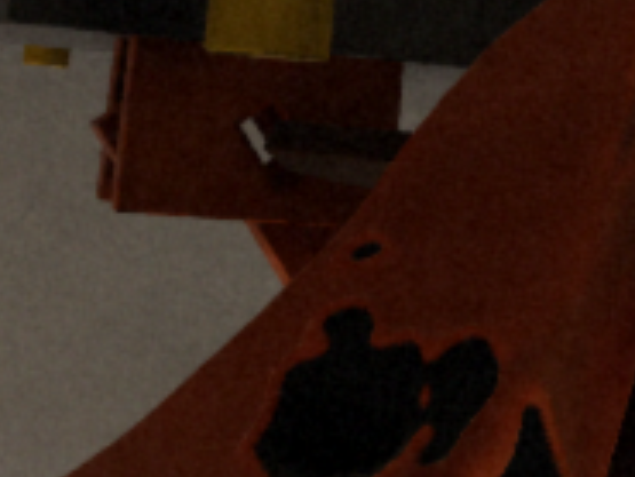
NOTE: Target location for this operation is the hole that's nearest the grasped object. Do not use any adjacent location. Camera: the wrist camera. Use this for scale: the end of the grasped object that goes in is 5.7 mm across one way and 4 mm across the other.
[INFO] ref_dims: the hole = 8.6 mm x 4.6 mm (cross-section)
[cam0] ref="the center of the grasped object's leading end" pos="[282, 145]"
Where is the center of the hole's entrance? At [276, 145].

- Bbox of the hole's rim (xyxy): [239, 102, 313, 190]
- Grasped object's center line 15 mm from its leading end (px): [361, 157]
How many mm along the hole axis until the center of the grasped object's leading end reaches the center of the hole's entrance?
Hard to tell from nearly end-on: about 0 to 16 mm. A side view would help.
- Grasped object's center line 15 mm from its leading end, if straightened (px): [313, 149]
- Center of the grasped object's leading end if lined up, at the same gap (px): [280, 146]
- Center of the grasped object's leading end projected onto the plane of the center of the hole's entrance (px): [278, 144]
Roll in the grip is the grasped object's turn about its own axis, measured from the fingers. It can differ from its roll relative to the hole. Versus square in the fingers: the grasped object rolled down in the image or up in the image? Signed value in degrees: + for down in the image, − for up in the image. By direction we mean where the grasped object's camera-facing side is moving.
1
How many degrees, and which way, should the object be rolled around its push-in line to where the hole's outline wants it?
20° clockwise.
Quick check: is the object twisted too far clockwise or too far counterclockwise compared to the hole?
counterclockwise
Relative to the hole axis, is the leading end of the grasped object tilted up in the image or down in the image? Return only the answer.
Up
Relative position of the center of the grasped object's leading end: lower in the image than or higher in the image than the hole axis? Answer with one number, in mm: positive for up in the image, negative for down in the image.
0.2
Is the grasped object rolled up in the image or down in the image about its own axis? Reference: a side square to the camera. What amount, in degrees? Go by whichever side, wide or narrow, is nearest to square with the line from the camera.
Up, 27°
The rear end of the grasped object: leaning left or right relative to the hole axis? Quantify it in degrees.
Right, 22°
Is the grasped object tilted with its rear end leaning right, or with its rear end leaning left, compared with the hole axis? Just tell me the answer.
Right
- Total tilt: 23°
